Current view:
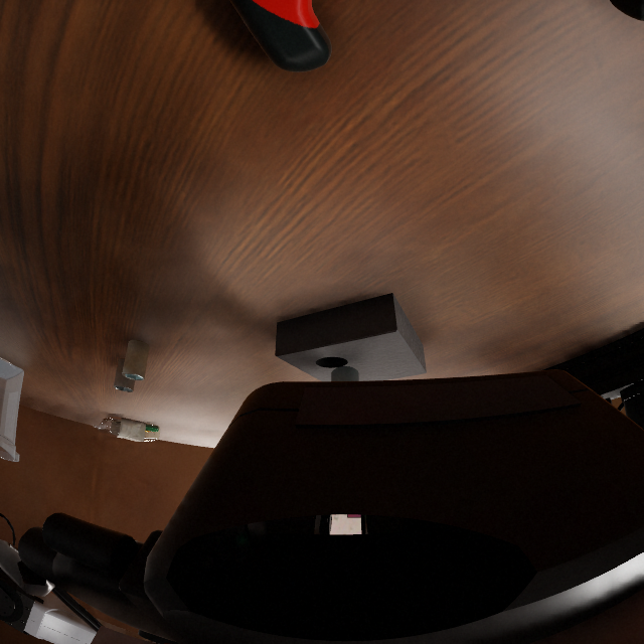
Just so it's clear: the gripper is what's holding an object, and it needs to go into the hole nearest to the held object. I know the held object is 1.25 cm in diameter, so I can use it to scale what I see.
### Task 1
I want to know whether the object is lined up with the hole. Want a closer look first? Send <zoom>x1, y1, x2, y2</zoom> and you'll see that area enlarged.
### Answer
<zoom>300, 330, 410, 440</zoom>
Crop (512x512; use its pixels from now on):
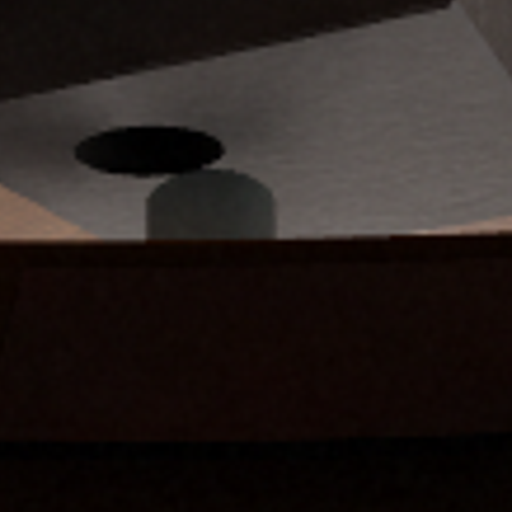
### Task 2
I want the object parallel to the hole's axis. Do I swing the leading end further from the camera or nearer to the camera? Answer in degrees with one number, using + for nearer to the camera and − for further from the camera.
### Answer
12
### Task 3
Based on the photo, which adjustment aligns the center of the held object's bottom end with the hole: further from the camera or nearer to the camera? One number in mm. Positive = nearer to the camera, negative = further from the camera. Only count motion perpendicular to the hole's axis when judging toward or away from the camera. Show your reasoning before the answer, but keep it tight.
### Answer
Leading end at x=210, y=199, hole at x=149, y=152
Gap along the axis ≈ 5.0 mm
Pushed straight in, it lands at x=209, y=150
Its miss has a component of 0.2 px nearer to the camera
Scale that way ≈ 3.45 px/mm
Offset = 0.2 / 3.45 = 0.1 mm
Answer: -0.1
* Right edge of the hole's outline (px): x=224, y=150
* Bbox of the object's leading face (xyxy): [146, 166, 274, 229]
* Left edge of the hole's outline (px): x=73, y=154
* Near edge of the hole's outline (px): x=147, y=125
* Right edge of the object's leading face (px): x=274, y=198
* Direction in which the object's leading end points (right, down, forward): [0.02, -0.78, 0.63]
